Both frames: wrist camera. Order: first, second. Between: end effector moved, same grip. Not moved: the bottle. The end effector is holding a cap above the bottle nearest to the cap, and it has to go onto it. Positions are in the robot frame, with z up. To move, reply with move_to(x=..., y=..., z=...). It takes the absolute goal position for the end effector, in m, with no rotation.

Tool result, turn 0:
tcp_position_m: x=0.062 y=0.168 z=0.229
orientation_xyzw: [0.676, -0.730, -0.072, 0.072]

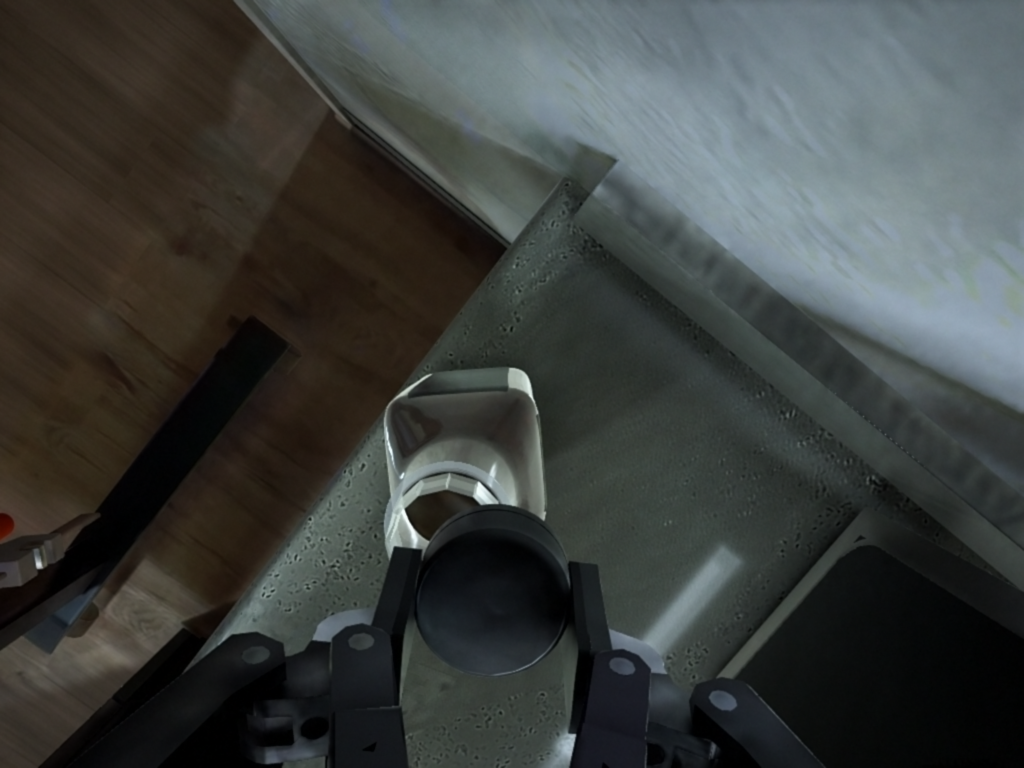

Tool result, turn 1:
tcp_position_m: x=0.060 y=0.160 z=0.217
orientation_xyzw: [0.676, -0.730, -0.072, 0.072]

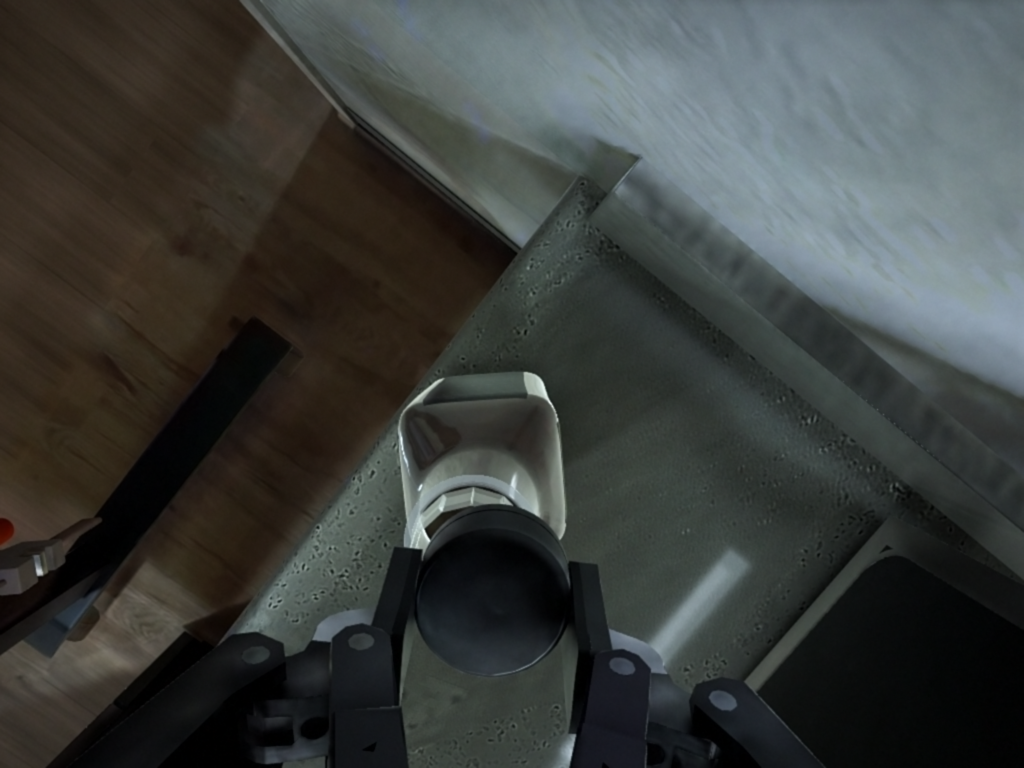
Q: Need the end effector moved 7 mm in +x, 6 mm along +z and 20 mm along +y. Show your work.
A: Now at x=0.060 y=0.160 z=0.217
Move by x=0.007 y=0.020 z=0.006
x: 0.060 + 0.007 = 0.067
y: 0.160 + 0.020 = 0.180
z: 0.217 + 0.006 = 0.223
Answer: move_to(x=0.067, y=0.180, z=0.223)
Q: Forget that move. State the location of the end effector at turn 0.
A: x=0.062 y=0.168 z=0.229
